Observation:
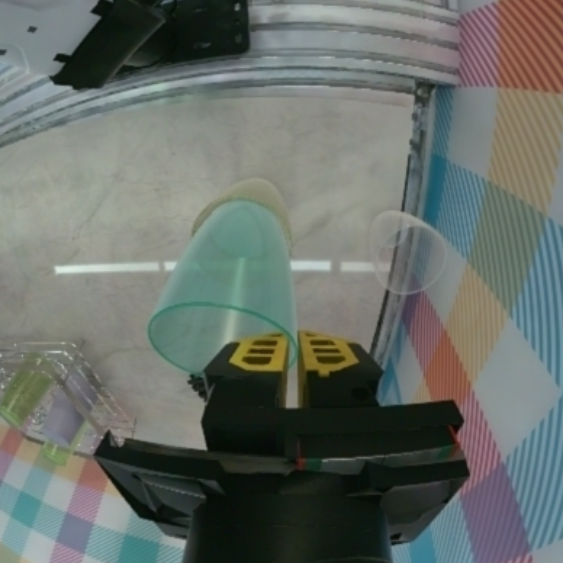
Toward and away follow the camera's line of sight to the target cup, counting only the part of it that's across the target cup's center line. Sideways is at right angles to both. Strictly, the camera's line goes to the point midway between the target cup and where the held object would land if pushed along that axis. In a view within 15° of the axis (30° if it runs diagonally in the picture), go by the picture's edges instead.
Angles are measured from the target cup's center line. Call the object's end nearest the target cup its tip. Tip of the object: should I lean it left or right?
Right.

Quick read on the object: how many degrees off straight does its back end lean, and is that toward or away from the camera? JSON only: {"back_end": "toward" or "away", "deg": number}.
{"back_end": "away", "deg": 15}

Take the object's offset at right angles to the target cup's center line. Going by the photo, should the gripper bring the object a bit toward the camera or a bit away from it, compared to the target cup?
A bit away from the camera, 18.0 mm.

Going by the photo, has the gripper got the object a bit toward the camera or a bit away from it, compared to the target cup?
A bit toward the camera, 18.0 mm.
